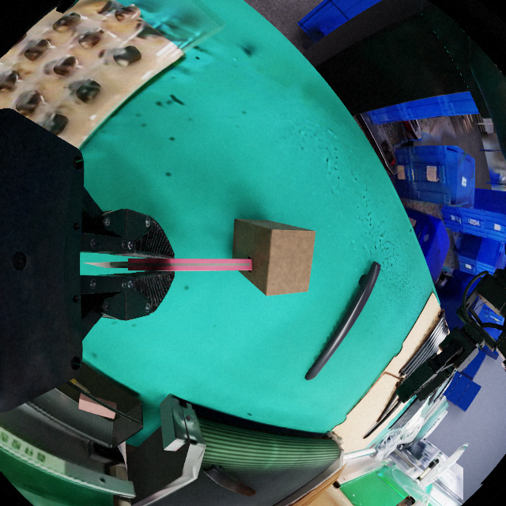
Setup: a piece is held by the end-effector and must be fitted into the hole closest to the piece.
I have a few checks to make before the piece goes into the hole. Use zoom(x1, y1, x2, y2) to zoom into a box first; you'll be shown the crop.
zoom(190, 200, 290, 300)
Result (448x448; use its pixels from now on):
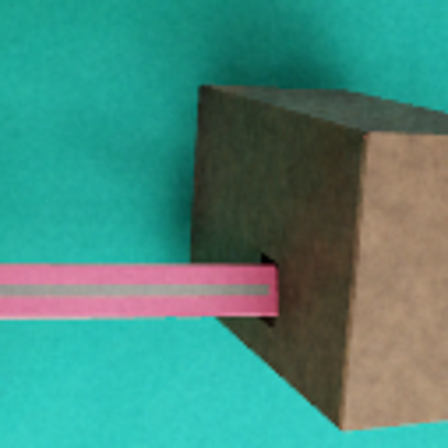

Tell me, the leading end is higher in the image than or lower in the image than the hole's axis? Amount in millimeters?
0.1 mm higher

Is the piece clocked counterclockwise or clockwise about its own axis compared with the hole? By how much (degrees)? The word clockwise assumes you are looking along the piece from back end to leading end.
Unclear from this view: probably between 7 degrees counterclockwise and 40 degrees counterclockwise. I'd look again from closer, or from another side.

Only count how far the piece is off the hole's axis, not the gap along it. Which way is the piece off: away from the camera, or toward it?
toward

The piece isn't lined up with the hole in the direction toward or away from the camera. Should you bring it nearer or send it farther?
Farther

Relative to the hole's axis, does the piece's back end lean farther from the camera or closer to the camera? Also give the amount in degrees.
0 degrees
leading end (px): [273, 290]
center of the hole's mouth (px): [267, 290]
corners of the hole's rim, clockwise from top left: [261, 252], [278, 263], [274, 330], [257, 316]
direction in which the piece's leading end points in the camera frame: [0.93, 0.01, 0.37]
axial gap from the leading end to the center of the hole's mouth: 0.9 mm
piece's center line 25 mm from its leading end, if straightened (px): [157, 294]
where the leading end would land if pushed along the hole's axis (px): [276, 290]
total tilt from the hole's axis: 1 degree
